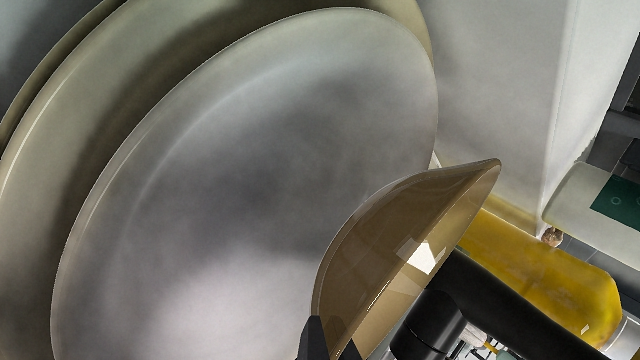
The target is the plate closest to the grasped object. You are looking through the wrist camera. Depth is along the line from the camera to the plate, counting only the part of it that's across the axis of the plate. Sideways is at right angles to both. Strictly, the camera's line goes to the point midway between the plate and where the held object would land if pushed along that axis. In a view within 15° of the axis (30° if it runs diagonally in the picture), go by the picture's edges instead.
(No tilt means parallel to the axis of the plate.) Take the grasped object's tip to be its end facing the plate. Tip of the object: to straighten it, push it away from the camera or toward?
Away
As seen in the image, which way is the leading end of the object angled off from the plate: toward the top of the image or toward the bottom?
top
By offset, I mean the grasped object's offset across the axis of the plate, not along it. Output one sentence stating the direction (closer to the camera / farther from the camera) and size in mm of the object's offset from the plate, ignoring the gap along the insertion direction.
The object is 14.3 mm farther from the camera.
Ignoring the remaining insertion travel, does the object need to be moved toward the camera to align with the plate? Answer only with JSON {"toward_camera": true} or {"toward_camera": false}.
{"toward_camera": true}
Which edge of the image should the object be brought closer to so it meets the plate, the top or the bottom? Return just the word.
bottom
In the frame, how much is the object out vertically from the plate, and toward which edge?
15.2 mm, toward the top edge
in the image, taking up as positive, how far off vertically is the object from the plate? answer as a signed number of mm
+15.2 mm
